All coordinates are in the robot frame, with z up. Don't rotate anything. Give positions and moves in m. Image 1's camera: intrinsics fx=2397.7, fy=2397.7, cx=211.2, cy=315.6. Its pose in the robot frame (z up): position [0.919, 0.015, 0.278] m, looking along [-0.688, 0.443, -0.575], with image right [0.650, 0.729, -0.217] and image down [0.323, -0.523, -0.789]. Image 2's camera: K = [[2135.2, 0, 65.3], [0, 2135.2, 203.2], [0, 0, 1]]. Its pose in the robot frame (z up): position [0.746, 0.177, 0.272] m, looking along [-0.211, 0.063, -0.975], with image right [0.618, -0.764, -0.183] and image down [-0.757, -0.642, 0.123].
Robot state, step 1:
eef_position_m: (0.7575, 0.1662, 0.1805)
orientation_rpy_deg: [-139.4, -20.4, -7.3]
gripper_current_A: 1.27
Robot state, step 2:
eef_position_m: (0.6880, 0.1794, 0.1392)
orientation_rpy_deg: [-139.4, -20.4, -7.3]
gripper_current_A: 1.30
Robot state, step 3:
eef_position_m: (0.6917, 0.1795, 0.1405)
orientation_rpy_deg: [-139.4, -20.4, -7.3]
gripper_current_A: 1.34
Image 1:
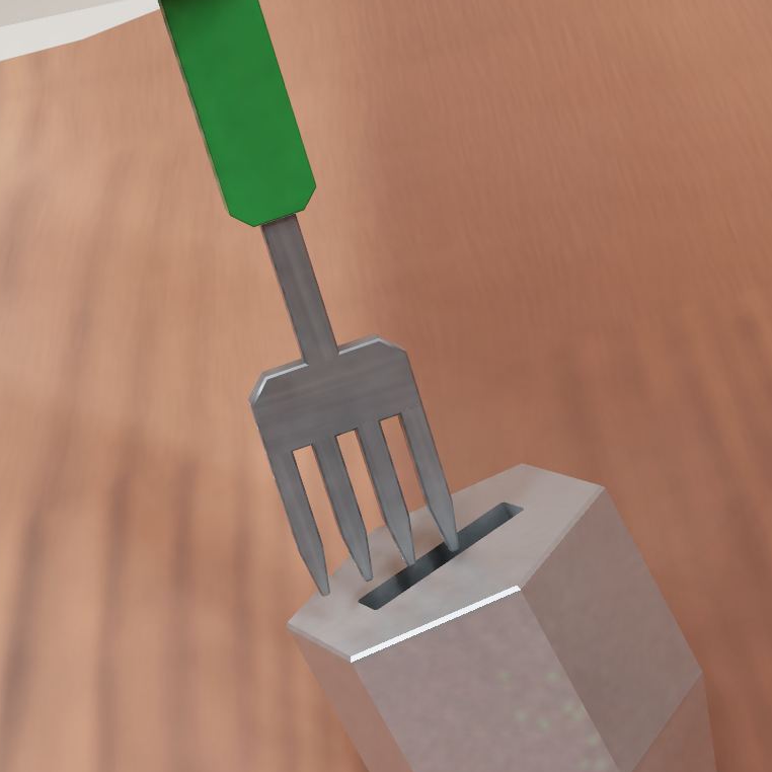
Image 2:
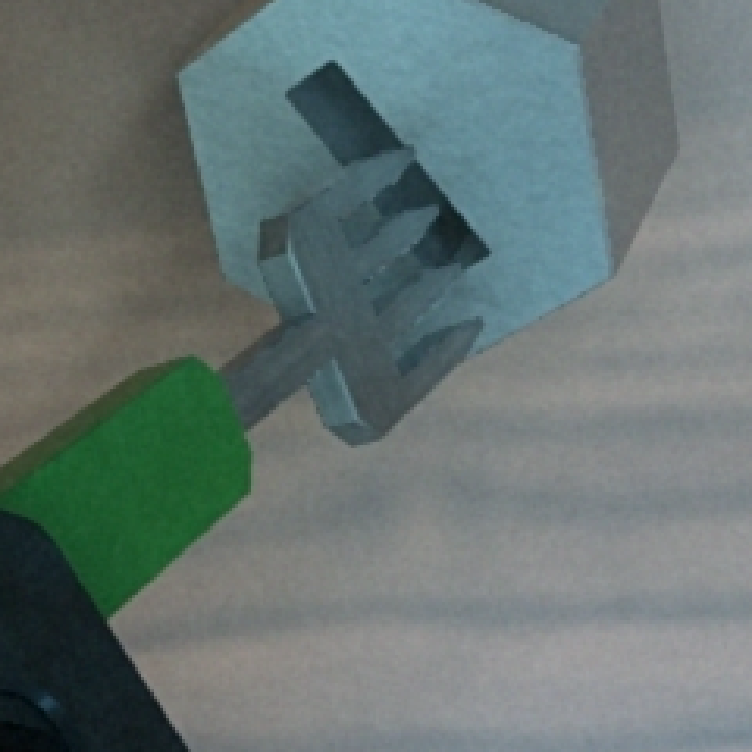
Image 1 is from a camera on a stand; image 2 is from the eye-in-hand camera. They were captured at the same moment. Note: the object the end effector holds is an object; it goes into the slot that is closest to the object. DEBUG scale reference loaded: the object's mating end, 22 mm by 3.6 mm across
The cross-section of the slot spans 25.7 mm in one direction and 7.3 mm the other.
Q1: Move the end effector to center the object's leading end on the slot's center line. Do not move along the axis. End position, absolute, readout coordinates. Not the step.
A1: (0.6924, 0.1873, 0.1408)
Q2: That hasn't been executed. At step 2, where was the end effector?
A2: (0.6880, 0.1794, 0.1392)
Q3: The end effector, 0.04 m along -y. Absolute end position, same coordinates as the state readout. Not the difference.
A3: (0.6917, 0.1395, 0.1405)
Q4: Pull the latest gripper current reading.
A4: 1.34 A
